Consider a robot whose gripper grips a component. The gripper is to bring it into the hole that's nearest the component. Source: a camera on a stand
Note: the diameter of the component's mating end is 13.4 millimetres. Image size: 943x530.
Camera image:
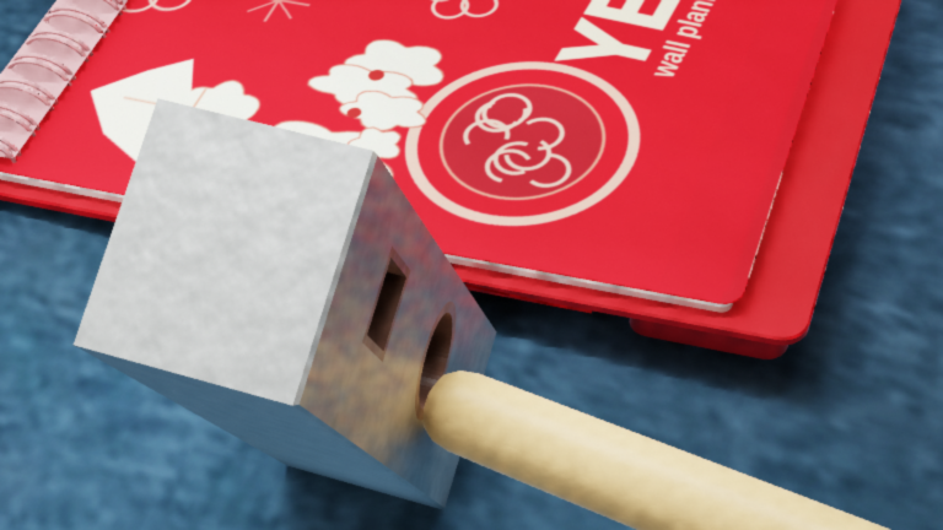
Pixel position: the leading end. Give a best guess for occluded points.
(429, 399)
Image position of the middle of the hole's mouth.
(436, 360)
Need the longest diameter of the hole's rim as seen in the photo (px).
99
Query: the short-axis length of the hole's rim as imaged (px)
22
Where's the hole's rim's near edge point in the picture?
(425, 357)
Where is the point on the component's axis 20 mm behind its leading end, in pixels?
(544, 444)
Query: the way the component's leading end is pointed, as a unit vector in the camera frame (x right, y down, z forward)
[-0.90, -0.33, 0.29]
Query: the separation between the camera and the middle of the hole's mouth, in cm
29.1 cm
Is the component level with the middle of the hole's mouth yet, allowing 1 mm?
yes
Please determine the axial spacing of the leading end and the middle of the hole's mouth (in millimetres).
0.1
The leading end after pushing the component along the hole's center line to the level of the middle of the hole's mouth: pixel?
(429, 398)
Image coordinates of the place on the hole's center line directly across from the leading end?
(436, 360)
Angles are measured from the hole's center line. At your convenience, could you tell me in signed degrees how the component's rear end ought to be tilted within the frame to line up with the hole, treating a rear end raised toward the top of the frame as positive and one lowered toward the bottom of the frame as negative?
+6°
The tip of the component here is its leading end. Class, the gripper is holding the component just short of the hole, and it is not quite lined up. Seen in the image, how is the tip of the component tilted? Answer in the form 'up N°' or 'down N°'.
up 6°
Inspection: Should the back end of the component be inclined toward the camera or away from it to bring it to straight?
The back end should be inclined 4° away from the camera.
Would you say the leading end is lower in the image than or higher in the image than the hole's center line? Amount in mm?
6.1 mm lower
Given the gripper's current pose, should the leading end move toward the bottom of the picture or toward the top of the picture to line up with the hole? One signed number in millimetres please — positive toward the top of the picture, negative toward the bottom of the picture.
6.1
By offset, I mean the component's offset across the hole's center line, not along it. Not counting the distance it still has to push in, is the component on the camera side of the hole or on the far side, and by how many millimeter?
On the far side, 2.5 mm.
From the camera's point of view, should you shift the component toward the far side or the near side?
The near side
